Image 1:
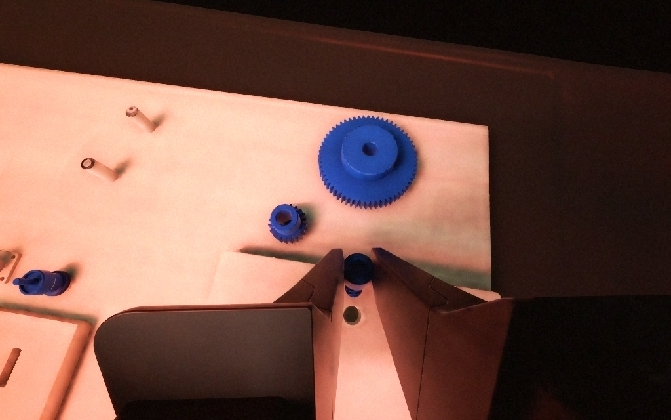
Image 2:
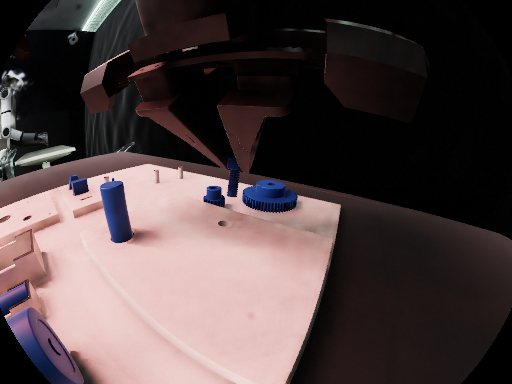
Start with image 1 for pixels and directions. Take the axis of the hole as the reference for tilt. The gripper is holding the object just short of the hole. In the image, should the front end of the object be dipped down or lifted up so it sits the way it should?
up
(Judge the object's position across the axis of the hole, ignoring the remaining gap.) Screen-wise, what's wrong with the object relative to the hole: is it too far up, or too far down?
It's too far up on the screen.
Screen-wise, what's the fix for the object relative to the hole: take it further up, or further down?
Take it further down on the screen.
